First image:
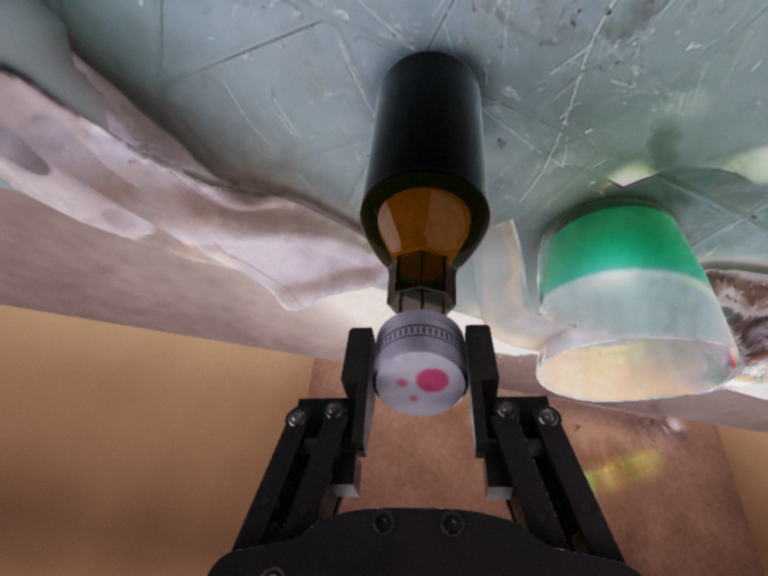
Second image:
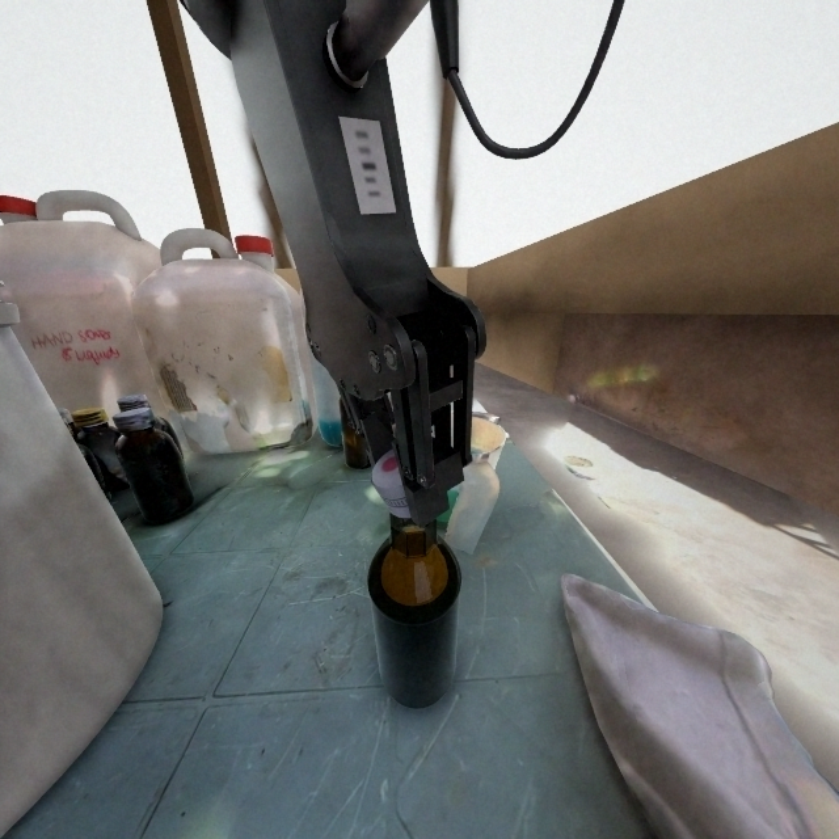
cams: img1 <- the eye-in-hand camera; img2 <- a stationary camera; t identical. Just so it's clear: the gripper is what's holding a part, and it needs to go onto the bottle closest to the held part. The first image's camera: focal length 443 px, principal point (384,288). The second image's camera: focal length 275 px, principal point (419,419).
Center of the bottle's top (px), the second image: (412,516)
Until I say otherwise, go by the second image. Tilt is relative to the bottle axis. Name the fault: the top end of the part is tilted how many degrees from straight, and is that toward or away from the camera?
10.1 degrees toward the camera
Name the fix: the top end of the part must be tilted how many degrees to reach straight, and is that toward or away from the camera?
10.1 degrees away from the camera
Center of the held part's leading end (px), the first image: (420,344)
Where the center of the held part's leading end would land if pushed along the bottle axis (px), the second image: (415,515)
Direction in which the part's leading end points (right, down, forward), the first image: [0.07, -0.55, 0.83]
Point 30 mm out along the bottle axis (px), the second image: (411,463)
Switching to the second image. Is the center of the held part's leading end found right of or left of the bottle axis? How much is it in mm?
Right, 1.4 mm
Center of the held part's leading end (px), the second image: (415,491)
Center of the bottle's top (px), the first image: (421,304)
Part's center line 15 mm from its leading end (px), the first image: (420,377)
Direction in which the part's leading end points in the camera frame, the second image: [0.38, 0.78, 0.50]
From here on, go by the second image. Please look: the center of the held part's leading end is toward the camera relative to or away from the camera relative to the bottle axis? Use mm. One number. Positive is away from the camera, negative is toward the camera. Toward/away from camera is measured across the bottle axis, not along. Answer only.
0.8
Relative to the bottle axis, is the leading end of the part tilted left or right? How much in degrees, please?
Right, 21.8°
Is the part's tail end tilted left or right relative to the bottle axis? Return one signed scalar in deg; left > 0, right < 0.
21.8
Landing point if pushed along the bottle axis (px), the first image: (421,307)
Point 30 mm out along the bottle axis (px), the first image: (418,388)
